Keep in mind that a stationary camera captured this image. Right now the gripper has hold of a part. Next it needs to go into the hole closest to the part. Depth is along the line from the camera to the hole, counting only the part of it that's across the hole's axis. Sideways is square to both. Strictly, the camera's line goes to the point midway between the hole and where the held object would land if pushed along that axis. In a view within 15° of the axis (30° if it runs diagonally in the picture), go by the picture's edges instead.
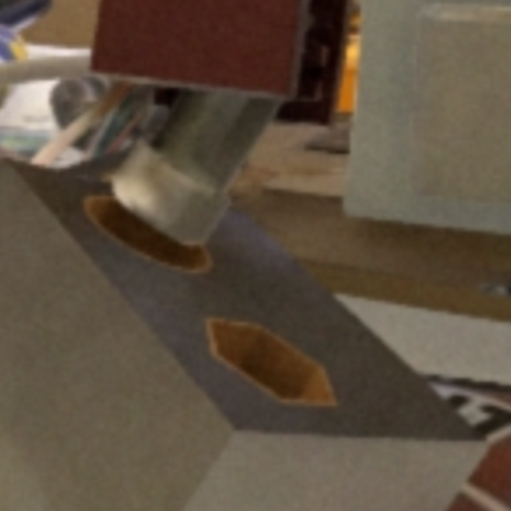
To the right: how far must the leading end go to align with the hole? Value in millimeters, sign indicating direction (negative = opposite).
+0.2
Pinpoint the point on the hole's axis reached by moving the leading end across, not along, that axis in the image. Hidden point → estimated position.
(156,218)
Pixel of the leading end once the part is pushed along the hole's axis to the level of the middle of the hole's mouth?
(146,233)
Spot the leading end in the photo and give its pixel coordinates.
(154,218)
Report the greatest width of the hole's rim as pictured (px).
131
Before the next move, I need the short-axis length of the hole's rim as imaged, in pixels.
40
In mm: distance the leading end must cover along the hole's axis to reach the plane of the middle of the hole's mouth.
1.9 mm
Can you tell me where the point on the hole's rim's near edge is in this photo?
(138,251)
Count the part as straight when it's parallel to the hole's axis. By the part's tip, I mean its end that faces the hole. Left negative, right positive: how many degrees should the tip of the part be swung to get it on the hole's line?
6°
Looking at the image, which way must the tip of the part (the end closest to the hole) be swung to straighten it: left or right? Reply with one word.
right
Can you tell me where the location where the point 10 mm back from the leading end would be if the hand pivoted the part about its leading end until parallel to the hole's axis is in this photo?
(194,139)
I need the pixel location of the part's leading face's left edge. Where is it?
(107,187)
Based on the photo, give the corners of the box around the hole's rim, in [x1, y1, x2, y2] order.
[89, 198, 206, 268]
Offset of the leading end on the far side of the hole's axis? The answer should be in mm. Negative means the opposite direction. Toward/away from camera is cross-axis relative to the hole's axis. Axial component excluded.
-0.5
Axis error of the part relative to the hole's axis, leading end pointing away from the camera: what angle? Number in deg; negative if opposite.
-9
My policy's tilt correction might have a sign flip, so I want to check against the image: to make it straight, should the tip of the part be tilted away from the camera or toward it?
The tip should be tilted away from the camera.
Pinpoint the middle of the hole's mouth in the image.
(148,232)
